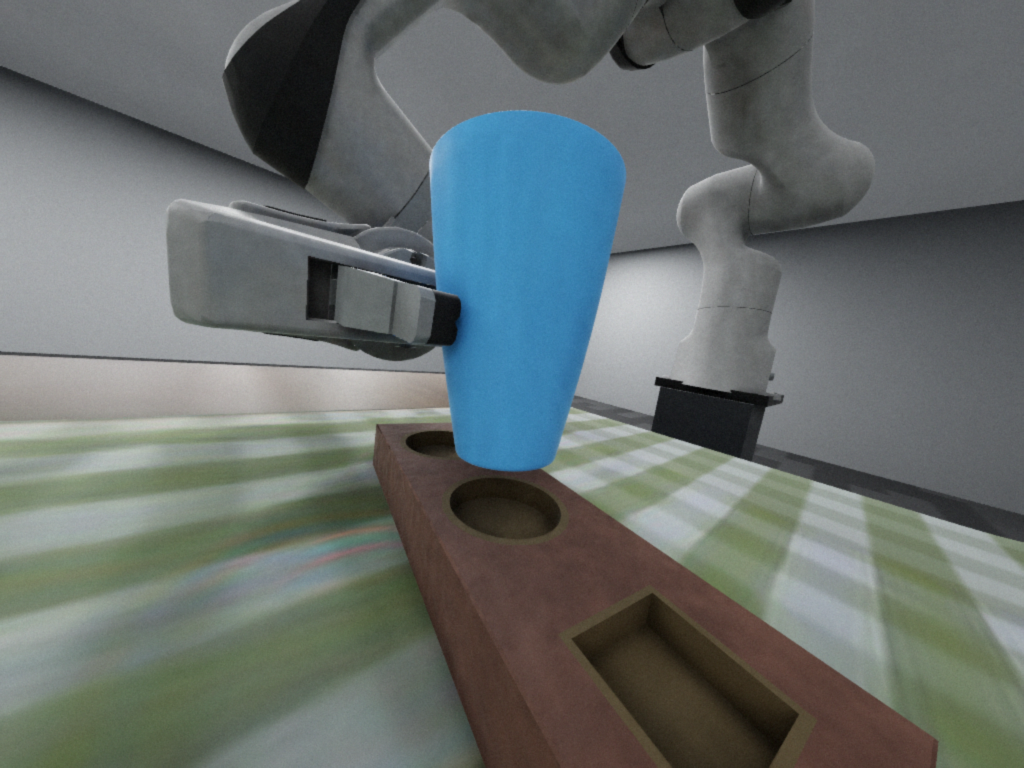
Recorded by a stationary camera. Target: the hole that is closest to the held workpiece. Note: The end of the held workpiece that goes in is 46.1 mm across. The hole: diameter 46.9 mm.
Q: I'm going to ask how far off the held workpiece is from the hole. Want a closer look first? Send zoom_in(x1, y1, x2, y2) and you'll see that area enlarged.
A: zoom_in(200, 50, 740, 590)
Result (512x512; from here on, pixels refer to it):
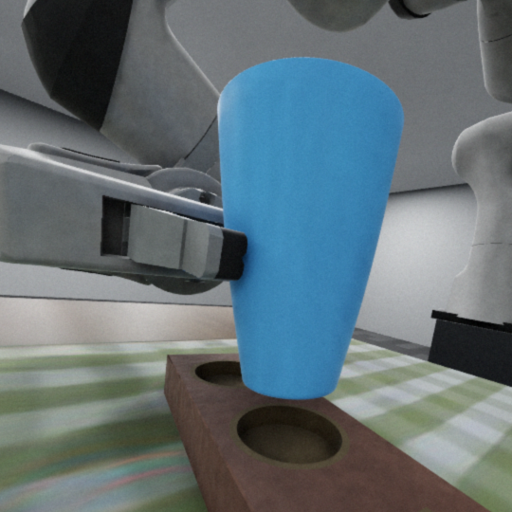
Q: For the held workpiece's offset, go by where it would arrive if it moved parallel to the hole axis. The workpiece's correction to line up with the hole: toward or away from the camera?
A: Toward
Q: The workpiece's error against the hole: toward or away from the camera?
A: Away
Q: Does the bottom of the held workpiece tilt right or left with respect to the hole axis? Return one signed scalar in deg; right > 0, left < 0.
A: 4
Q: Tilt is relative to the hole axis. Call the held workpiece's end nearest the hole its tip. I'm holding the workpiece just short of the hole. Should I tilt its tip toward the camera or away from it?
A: Away from the camera.
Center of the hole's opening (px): (289, 429)
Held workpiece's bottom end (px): (289, 383)
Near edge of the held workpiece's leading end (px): (286, 400)
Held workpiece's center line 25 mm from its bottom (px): (293, 329)
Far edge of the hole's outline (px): (292, 406)
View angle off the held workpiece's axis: 72°
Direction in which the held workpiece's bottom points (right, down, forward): [-0.08, 0.99, 0.08]
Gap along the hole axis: 19 mm
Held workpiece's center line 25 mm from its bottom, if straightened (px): (297, 330)
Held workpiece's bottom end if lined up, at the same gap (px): (296, 388)
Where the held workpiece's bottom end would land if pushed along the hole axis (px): (283, 422)
